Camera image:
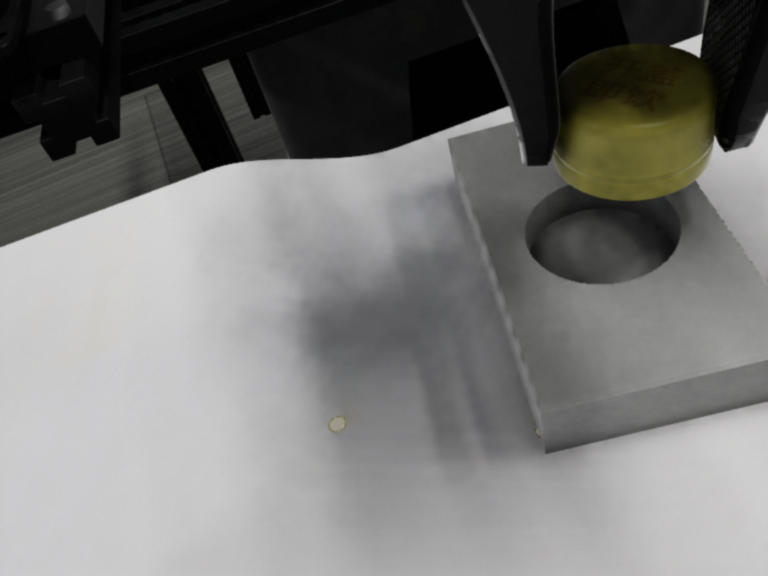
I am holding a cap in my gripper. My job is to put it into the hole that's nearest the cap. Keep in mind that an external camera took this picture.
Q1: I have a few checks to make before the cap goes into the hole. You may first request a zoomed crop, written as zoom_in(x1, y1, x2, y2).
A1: zoom_in(358, 0, 768, 410)
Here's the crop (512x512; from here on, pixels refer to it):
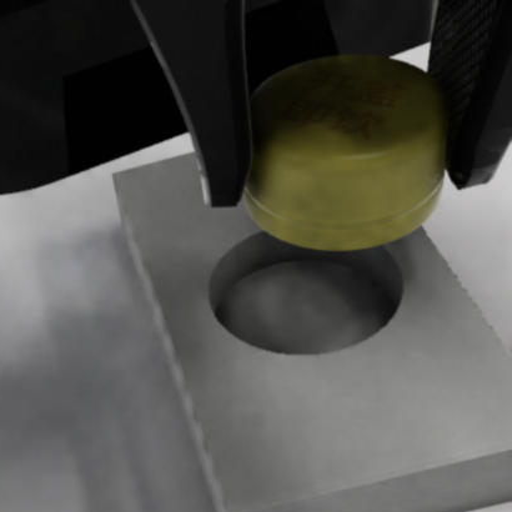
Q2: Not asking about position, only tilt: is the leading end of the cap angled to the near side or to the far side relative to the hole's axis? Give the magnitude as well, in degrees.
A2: Near side, 1°
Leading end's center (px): (339, 189)
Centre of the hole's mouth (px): (302, 285)
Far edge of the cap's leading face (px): (338, 134)
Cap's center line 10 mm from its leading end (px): (341, 138)
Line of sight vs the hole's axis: 46°
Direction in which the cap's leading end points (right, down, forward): [0.20, 0.67, 0.71]
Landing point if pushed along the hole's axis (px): (337, 281)
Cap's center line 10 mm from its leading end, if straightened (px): (340, 139)
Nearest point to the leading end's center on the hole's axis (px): (301, 194)
